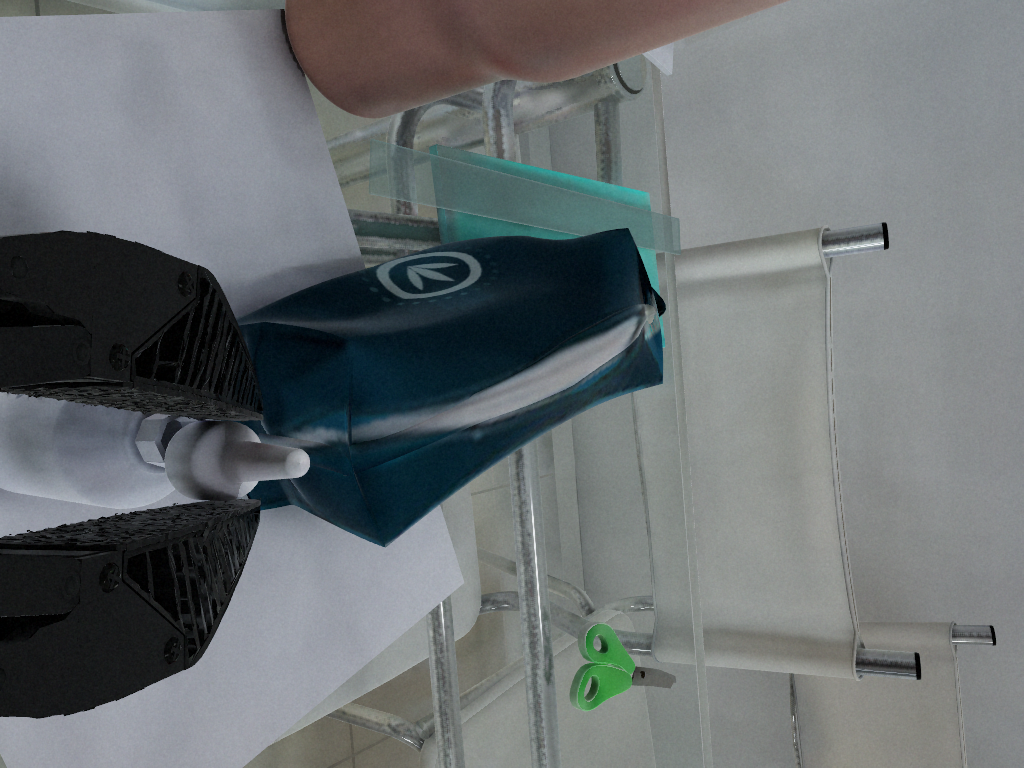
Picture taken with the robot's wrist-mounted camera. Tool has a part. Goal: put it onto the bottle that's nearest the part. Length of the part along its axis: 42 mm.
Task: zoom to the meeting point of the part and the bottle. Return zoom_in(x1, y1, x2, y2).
zoom_in(90, 330, 310, 550)
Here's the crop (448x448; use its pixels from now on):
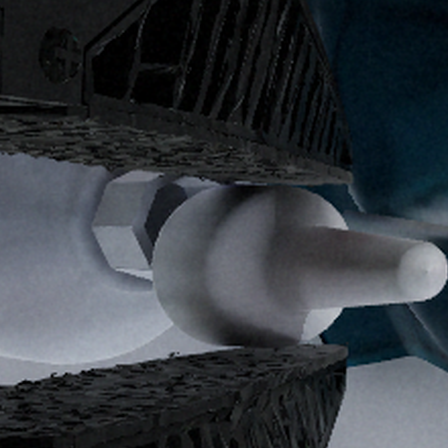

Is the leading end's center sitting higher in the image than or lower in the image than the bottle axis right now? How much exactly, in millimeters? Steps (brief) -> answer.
Leading end at [227, 264], bottle at [192, 222]
Gap along the axis ≈ 3.6 mm
Pushed straight on, it lands at [213, 263]
Its miss has a component of 40.5 px down in the image
Scale that way ≈ 8.23 px/mm
Offset = 40.5 / 8.23 = 4.9 mm
Answer: lower, 4.9 mm

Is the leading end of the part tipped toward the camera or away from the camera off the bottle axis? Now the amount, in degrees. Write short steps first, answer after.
If it were straight, the part would be seen about 26° from end-on
It's seen about 27° from end-on
Its rear end leans 27 - 26 = 1° away from the camera, so its leading end points toward the camera
Answer: toward, 1 degree

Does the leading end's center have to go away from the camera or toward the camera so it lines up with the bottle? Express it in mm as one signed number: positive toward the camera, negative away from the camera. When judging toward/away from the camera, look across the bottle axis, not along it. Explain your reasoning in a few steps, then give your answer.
Leading end at [227, 264], bottle at [192, 222]
Gap along the axis ≈ 3.6 mm
Pushed straight on, it lands at [213, 263]
Its miss has a component of 23.5 px away from the camera
Scale that way ≈ 7.98 px/mm
Offset = 23.5 / 7.98 = 2.9 mm
Answer: 2.9

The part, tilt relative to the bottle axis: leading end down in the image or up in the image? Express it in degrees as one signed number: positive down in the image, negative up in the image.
0
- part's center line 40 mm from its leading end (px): [415, 270]
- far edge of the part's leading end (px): [301, 266]
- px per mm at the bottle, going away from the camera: 8.1
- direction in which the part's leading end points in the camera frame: [-0.75, 0.05, 0.66]
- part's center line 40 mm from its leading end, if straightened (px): [410, 274]
